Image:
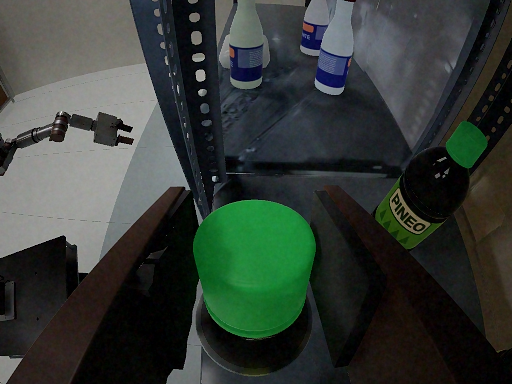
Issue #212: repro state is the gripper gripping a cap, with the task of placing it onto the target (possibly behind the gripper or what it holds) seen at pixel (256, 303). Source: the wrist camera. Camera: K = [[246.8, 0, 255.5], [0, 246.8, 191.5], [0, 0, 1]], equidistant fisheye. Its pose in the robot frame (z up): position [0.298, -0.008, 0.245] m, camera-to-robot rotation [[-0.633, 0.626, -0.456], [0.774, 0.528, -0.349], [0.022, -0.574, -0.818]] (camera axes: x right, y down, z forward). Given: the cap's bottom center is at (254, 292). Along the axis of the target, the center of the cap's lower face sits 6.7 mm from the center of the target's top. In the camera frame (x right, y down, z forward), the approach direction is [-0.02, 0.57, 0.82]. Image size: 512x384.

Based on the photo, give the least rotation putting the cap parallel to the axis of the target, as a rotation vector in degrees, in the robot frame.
[-13, 14, 0]
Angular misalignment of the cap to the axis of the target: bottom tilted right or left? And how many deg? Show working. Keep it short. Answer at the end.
Bottom at (254, 292)
20 mm back along its center line: (254, 249)
If it were straight, that would be at (256, 274)
The difference has a component of 1.9 px left
At about 4.28 px/mm, that's 1.9 / 4.28 = 0.4 mm
Its upper end leans asin(0.4 / 20) = 1° that way, so its bottom points right
So: Right, 1°
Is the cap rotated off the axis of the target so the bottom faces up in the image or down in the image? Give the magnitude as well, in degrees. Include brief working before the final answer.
Bottom at (254, 292)
20 mm back along its center line: (254, 249)
If it were straight, that would be at (256, 274)
The difference has a component of 26.2 px up in the image
At about 4.0 px/mm, that's 26.2 / 4.0 = 6.6 mm
Its upper end leans asin(6.6 / 20) = 19° that way, so its bottom points down in the image
So: Down, 19°
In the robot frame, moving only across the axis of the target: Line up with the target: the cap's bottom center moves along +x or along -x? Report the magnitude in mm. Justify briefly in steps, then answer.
Move right ≈ 0.8 mm, along [-0.63, 0.77, 0.00]
Move down in the image ≈ 2.3 mm, along [0.77, 0.63, 0.00]
x: 0.8 × -0.63 + 2.3 × 0.77 = 1.3 mm
So: +x, 1.3 mm
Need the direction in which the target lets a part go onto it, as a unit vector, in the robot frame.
[0.00, 0.00, -1.00]
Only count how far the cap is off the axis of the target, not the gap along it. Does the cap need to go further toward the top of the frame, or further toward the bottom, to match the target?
Further toward the bottom
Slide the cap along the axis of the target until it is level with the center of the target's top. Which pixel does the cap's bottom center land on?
(254, 296)
